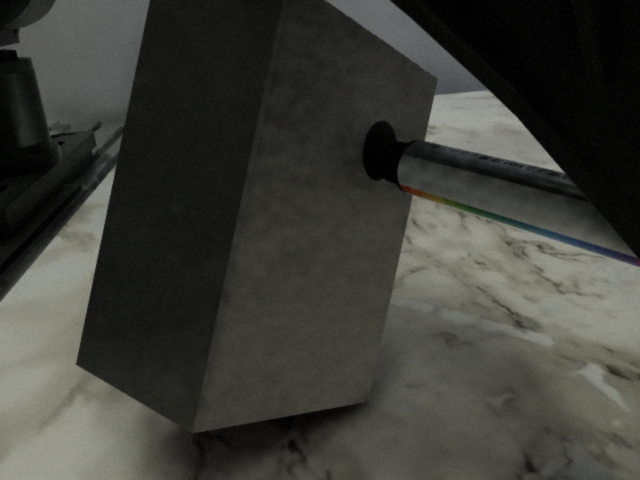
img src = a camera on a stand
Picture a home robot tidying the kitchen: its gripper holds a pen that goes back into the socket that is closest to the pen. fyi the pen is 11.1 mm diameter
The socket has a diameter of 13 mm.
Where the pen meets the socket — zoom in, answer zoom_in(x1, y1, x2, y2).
zoom_in(330, 10, 620, 300)
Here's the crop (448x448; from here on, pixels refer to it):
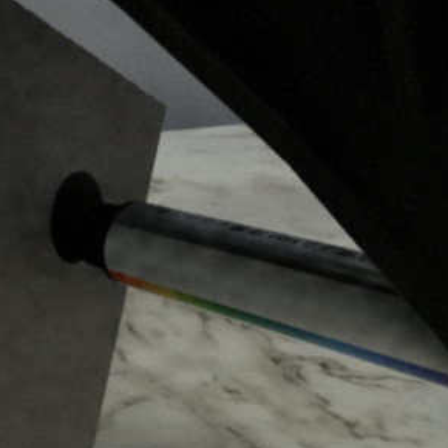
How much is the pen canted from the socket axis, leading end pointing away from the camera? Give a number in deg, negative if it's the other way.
15
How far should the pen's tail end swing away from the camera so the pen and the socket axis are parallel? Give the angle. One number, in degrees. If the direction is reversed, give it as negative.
15
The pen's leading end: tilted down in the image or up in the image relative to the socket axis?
Up
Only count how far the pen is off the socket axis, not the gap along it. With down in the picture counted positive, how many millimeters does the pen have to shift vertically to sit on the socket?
-1.9 mm
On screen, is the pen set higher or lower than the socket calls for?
lower
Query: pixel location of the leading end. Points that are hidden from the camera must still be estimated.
[97, 233]
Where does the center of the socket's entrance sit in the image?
[77, 217]
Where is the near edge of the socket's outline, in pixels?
[50, 214]
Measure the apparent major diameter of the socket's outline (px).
93 px
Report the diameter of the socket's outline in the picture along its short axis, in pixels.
51 px
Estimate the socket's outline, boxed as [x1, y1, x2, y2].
[50, 171, 102, 263]
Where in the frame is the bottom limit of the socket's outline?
[72, 263]
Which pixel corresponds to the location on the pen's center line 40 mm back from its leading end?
[345, 301]
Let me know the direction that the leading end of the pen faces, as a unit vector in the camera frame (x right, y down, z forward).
[-0.56, -0.28, 0.78]
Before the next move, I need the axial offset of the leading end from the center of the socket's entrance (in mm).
3.5 mm
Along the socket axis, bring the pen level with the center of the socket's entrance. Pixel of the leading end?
[77, 231]
